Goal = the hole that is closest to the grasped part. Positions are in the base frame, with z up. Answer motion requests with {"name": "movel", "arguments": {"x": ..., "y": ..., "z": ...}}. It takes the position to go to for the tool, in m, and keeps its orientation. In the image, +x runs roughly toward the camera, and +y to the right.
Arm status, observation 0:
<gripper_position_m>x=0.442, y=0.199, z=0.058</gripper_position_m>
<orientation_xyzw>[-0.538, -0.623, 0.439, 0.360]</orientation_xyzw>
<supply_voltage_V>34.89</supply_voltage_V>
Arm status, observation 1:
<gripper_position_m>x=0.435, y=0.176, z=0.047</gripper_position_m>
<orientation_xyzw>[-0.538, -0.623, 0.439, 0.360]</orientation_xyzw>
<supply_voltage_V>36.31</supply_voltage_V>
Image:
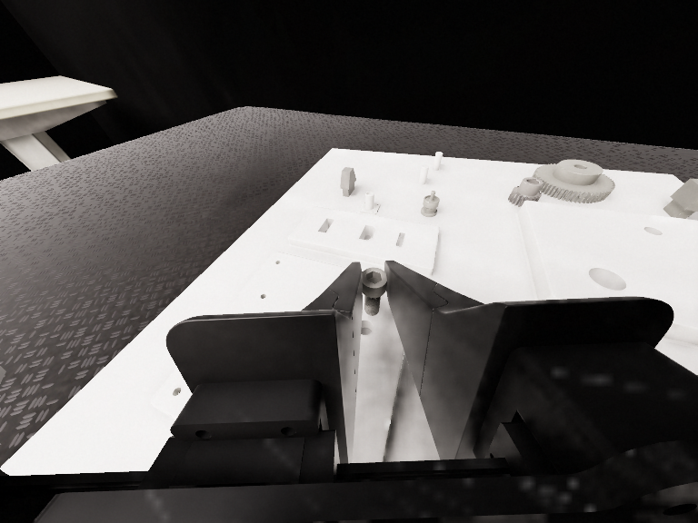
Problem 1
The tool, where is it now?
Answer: x=0.435, y=0.176, z=0.047

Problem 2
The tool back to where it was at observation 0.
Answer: {"name": "movel", "arguments": {"x": 0.442, "y": 0.199, "z": 0.058}}
